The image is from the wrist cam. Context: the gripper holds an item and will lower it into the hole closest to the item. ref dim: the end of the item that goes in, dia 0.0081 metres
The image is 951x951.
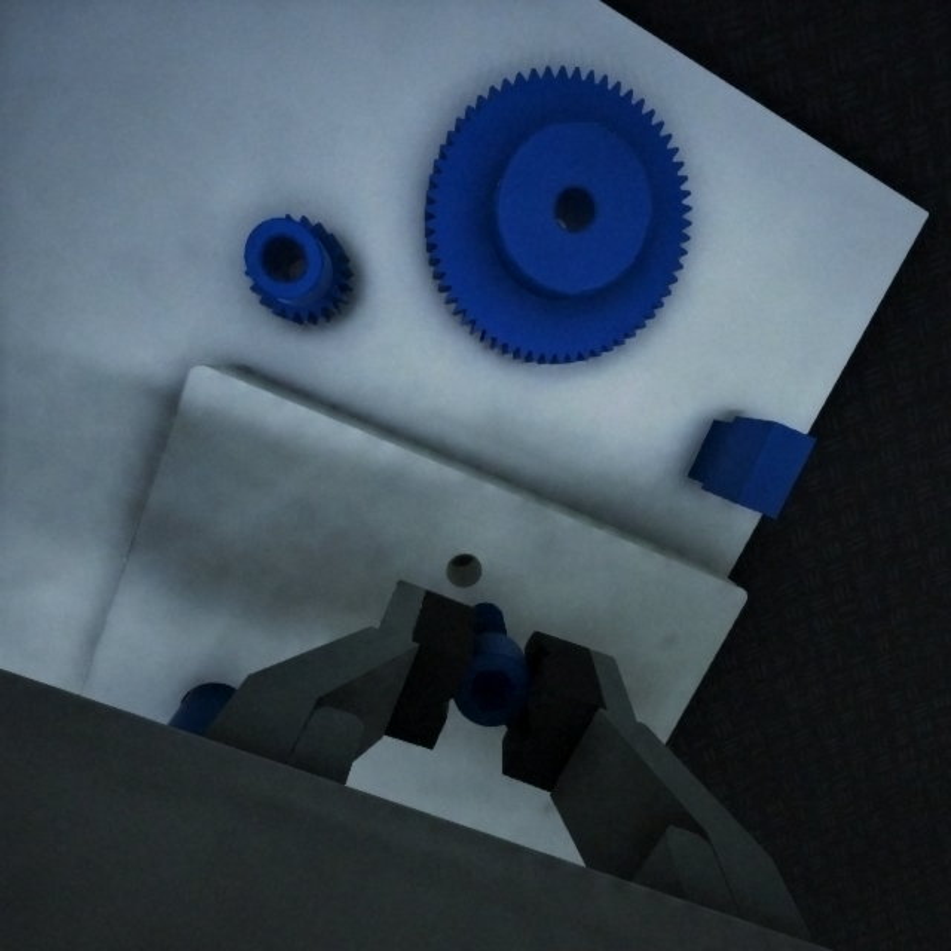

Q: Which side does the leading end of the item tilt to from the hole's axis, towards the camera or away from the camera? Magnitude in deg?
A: 7 degrees away
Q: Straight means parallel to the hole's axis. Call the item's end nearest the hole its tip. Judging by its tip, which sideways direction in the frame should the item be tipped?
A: Left
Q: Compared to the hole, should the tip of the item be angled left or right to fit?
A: Left.
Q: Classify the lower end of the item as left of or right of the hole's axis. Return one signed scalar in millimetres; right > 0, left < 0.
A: +2
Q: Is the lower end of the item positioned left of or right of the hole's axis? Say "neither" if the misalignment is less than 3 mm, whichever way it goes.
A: neither
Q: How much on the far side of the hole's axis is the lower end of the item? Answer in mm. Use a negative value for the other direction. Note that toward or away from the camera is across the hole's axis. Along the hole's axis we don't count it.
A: +4
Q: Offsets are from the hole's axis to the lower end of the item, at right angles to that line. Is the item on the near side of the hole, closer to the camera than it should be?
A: No
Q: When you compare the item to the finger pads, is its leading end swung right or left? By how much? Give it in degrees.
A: 1 degree left
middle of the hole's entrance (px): x=464, y=571
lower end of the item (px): x=484, y=619
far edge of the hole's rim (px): x=468, y=587
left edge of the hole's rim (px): x=447, y=575
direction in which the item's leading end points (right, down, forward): [-0.02, -0.11, 0.99]
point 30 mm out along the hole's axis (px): x=477, y=633
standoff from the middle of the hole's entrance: 19 mm
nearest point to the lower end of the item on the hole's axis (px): x=471, y=607
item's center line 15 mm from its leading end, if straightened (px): x=494, y=659
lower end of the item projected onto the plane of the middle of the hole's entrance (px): x=475, y=582
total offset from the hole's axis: 4 mm
